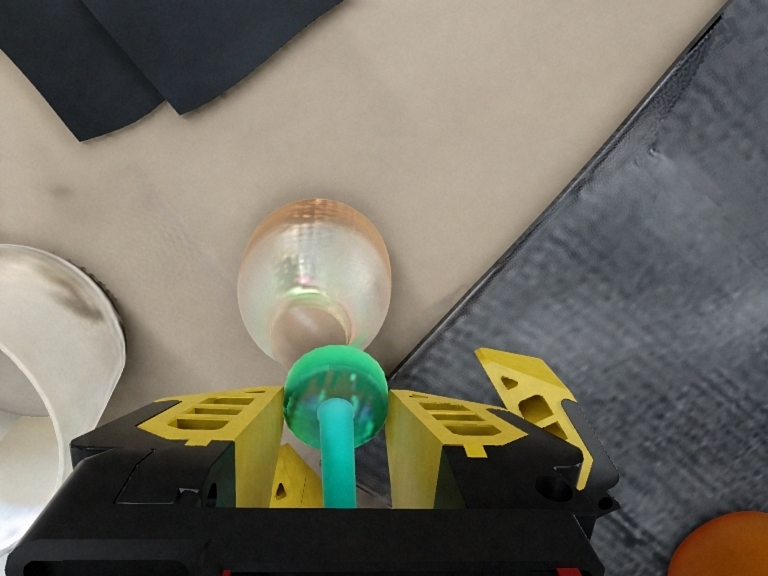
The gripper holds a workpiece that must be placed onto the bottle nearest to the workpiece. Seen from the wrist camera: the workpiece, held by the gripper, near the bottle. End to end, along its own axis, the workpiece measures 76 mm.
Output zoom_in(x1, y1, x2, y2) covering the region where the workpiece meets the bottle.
zoom_in(250, 300, 520, 570)
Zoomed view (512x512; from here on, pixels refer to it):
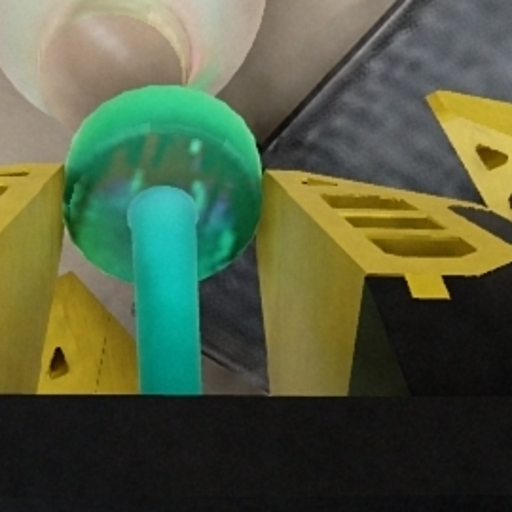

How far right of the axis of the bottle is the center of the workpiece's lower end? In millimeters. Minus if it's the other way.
9.2

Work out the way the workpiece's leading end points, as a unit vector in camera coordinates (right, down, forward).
[-0.08, -0.39, 0.92]

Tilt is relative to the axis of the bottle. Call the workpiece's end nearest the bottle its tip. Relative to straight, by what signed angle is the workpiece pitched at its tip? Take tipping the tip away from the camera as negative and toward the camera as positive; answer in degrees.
+4°

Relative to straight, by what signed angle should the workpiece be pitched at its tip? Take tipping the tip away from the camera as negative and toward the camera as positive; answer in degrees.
-4°

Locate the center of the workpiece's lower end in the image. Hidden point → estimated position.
(163, 166)

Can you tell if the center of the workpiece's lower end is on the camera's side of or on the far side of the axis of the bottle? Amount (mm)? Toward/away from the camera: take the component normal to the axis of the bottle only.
11.6 mm to the far side

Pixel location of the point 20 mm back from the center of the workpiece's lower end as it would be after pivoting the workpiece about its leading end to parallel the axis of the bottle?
(165, 236)

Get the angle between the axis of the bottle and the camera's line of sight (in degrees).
25

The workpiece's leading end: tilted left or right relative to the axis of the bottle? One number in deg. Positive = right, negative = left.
1

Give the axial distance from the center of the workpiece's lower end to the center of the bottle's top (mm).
8.6

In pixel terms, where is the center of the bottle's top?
(112, 80)

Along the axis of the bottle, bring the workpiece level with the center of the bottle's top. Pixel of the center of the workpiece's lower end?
(163, 141)
